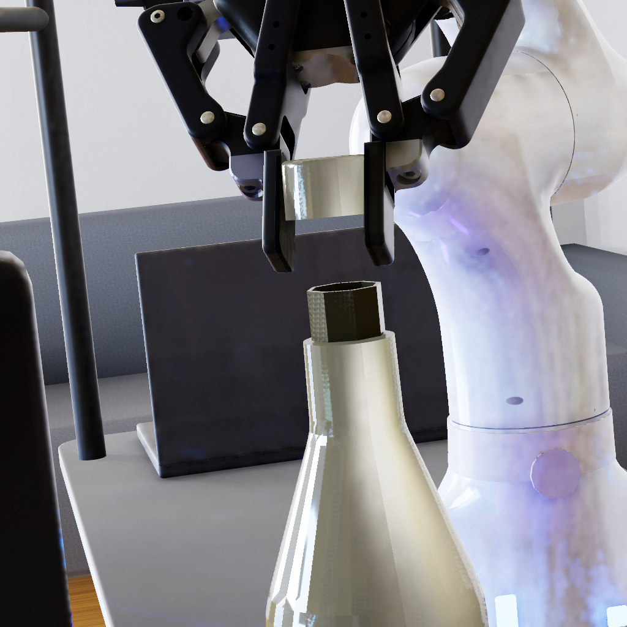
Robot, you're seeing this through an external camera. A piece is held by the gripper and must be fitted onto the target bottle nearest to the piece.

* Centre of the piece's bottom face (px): [330, 216]
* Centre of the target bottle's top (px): [343, 286]
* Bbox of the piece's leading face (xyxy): [284, 212, 375, 220]
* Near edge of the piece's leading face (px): [330, 217]
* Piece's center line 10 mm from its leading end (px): [327, 187]
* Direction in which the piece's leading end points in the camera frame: [0.09, 0.99, 0.06]
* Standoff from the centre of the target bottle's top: 22.8 mm
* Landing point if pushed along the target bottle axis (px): [336, 283]
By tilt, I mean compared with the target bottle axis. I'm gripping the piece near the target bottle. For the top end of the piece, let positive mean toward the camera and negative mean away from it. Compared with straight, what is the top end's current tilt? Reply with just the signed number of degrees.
-4
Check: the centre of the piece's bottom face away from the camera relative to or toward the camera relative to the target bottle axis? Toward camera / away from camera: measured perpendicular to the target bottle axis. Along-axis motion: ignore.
Away
